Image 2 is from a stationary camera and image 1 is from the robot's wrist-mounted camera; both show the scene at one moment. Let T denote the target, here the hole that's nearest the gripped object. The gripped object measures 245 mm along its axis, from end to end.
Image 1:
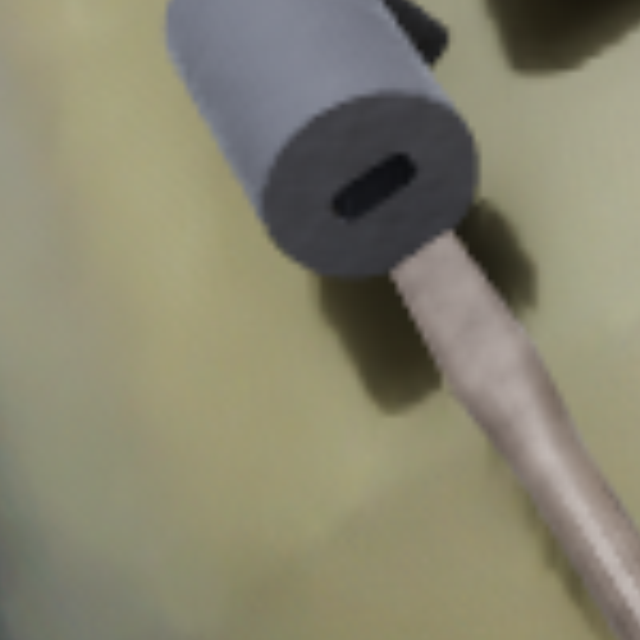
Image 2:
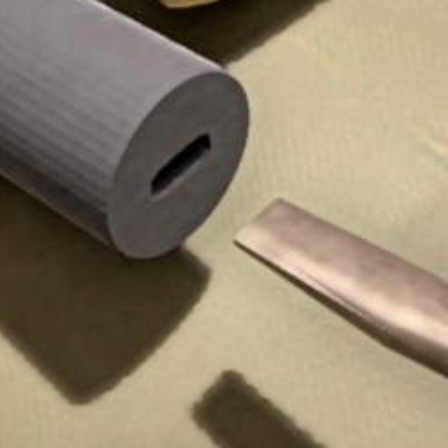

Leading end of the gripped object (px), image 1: (422, 255)
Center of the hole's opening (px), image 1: (373, 187)
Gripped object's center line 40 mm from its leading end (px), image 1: (595, 531)
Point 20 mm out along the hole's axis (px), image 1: (451, 312)
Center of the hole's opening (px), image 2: (181, 166)
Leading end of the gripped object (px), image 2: (256, 221)
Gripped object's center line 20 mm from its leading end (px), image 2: (428, 321)
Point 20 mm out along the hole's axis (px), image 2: (341, 261)
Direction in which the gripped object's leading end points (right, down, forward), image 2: [-0.70, -0.40, 0.59]
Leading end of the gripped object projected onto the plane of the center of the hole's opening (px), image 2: (185, 178)
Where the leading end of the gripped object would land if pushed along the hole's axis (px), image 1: (387, 199)
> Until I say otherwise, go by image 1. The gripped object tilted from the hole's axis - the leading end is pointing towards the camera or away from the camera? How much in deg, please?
Away, 1°
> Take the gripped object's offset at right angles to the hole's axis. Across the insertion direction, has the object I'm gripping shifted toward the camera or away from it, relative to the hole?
It has shifted away from the camera.
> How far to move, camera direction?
2 mm toward the camera.
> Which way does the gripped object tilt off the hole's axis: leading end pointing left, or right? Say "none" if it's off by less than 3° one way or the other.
none
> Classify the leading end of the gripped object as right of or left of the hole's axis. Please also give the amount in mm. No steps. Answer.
Right, 1 mm
